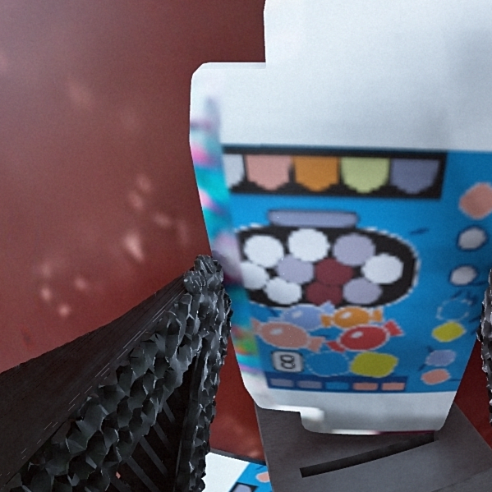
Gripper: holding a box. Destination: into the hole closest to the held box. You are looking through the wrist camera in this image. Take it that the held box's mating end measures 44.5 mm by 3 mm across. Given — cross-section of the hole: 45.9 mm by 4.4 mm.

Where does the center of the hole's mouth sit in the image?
[370, 456]

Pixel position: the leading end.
[372, 430]

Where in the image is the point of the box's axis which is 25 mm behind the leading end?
[377, 395]

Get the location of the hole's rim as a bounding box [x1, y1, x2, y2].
[299, 431, 439, 477]

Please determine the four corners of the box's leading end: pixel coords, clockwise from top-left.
[310, 424], [434, 425], [435, 433], [309, 432]

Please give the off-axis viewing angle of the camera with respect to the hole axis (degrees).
39

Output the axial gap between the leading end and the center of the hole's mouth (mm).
5.9

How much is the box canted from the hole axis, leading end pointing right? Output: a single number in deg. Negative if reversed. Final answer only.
-5

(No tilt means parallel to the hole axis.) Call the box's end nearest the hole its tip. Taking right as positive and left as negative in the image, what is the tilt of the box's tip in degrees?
-5°

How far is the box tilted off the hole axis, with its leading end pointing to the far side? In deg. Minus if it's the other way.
+17

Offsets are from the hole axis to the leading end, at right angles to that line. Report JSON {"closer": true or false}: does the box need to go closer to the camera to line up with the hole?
{"closer": true}

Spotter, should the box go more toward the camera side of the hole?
Yes

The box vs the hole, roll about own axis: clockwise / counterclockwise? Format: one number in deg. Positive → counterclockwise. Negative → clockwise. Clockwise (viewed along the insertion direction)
-18

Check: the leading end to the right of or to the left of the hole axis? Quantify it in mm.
1.5 mm right

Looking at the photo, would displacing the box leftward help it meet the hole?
Yes
